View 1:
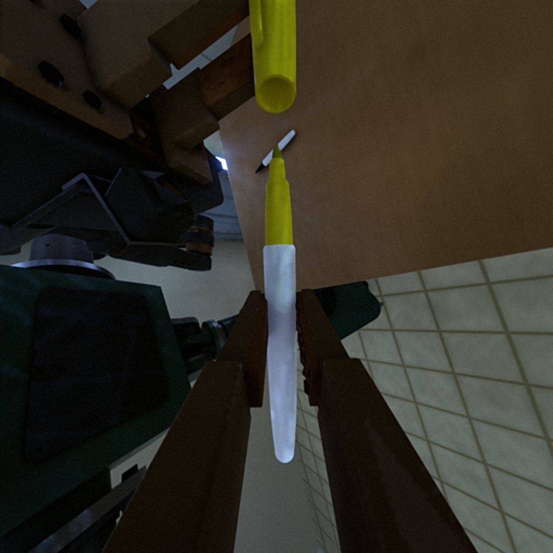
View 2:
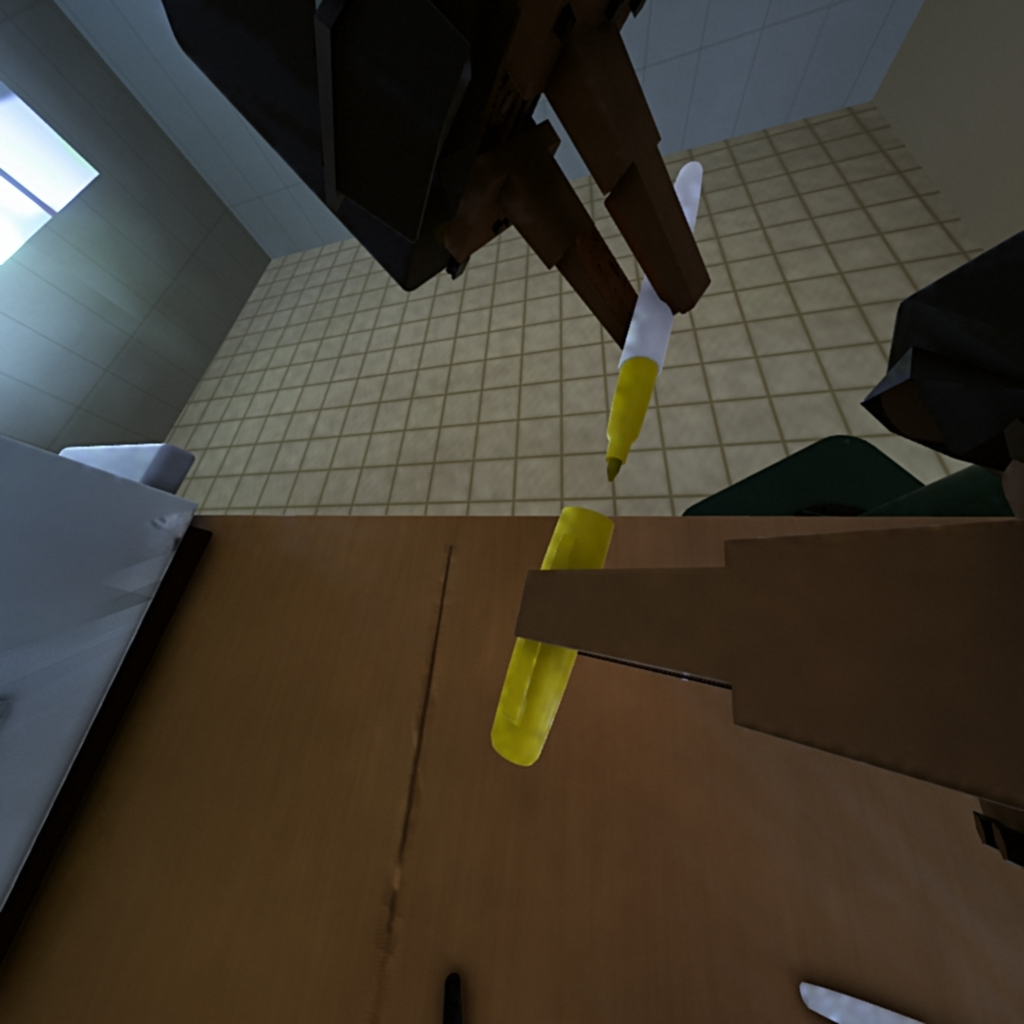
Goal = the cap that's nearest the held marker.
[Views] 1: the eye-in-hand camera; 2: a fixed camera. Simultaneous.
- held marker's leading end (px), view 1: (276, 144)
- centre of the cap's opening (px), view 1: (275, 96)
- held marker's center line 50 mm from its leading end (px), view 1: (280, 282)
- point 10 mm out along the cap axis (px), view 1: (276, 130)
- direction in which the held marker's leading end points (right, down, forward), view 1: [-0.03, -1.00, -0.09]
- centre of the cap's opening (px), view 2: (587, 518)
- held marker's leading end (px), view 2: (610, 481)
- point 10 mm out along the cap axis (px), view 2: (598, 483)
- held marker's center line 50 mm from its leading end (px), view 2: (648, 333)
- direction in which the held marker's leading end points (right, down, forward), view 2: [-0.31, 0.92, -0.23]
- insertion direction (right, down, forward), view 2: [-0.36, 0.90, -0.26]
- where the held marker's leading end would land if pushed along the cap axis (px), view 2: (596, 523)
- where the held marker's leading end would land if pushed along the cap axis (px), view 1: (275, 104)

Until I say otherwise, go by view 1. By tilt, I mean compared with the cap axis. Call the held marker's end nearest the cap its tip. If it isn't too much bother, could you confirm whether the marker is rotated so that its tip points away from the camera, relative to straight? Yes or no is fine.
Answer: Yes

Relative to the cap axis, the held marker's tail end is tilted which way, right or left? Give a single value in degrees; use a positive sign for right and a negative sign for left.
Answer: -0.1

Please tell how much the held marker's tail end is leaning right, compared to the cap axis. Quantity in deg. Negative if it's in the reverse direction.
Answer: -0.1

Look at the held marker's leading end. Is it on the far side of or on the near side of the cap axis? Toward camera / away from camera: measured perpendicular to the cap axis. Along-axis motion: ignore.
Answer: far side

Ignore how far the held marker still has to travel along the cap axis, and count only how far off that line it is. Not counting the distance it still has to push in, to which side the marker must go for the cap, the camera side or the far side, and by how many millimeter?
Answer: To the camera side, 3.2 mm.

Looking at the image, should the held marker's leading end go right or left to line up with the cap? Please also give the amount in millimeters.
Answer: right, 0.2 mm

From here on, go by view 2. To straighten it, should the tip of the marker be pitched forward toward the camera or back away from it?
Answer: The tip should be pitched forward toward the camera.

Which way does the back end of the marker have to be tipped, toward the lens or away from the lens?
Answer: Away from the lens

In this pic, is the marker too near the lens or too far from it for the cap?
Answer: Too far

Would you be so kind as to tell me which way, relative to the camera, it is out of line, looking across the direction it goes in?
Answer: Away from the camera
